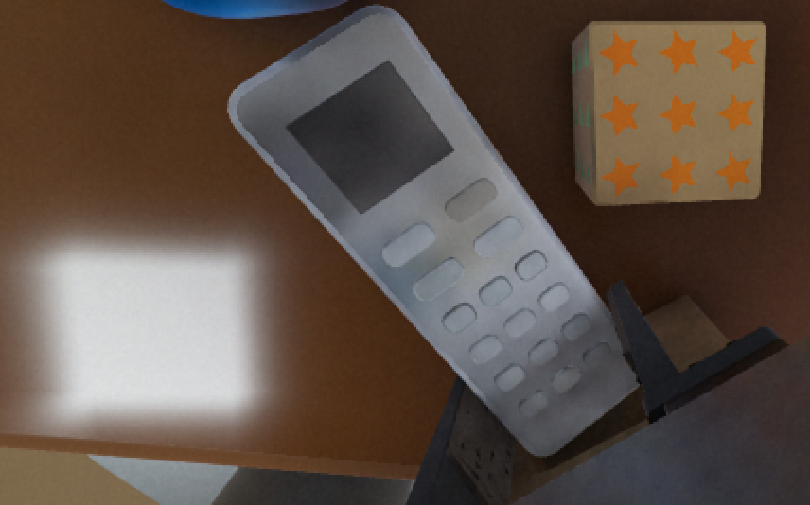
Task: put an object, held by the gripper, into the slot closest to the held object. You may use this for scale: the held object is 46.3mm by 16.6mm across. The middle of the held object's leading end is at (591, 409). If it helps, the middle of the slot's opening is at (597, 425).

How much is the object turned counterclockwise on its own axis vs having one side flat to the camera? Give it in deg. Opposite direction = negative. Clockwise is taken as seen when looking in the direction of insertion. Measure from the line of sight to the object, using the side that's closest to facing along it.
-4
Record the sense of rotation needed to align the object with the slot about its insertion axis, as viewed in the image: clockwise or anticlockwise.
clockwise
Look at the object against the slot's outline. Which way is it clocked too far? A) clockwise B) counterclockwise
B
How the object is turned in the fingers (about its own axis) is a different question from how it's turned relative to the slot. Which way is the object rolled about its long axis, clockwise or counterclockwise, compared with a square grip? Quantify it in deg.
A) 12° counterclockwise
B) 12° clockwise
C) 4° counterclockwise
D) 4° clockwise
A
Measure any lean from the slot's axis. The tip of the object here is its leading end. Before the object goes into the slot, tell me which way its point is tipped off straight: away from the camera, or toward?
Away
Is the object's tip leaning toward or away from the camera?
It's leaning away from the camera.
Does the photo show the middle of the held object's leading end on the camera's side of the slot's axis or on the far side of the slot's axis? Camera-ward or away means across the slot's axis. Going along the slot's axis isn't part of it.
far side
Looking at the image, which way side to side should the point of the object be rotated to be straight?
Left
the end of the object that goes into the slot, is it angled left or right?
right
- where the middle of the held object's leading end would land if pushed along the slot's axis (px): (596, 417)
